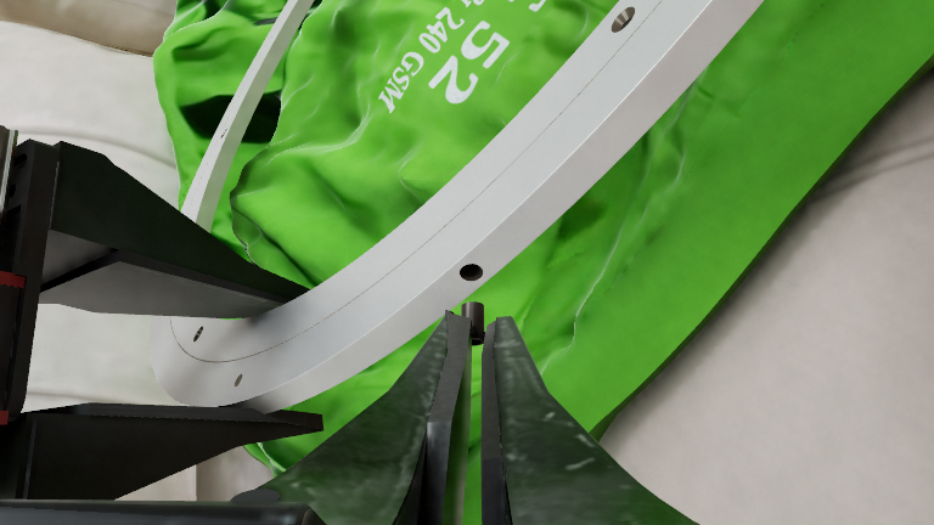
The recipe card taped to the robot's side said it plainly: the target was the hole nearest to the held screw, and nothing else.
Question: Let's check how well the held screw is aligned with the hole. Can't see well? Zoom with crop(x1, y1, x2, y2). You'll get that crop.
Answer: crop(400, 240, 530, 370)
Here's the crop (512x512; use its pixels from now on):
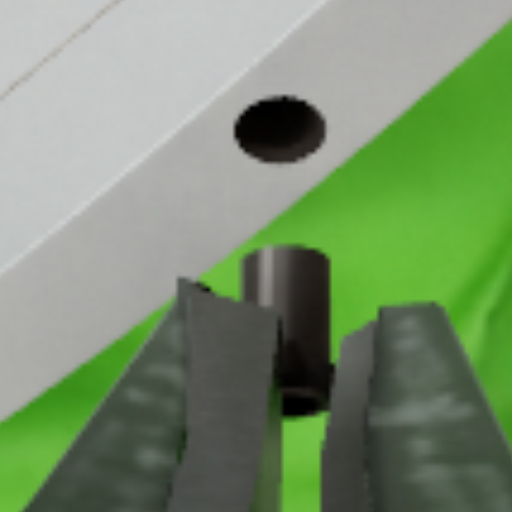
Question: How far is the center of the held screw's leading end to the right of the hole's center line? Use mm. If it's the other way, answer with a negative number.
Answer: 0.0
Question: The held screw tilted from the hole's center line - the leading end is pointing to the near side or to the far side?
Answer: near side
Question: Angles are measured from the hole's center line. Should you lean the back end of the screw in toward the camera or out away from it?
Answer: toward
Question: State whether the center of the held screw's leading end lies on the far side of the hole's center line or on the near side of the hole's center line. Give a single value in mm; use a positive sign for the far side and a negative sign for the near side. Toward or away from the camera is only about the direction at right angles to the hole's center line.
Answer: 0.6
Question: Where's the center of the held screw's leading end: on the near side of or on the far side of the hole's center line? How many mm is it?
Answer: 0.6 mm to the far side
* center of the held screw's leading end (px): (285, 262)
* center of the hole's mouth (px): (280, 130)
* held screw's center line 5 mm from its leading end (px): (286, 363)
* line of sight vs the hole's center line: 42°
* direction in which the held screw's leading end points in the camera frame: [-0.01, -0.90, 0.44]
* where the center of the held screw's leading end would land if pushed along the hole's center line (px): (280, 139)
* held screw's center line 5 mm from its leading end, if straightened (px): (288, 340)
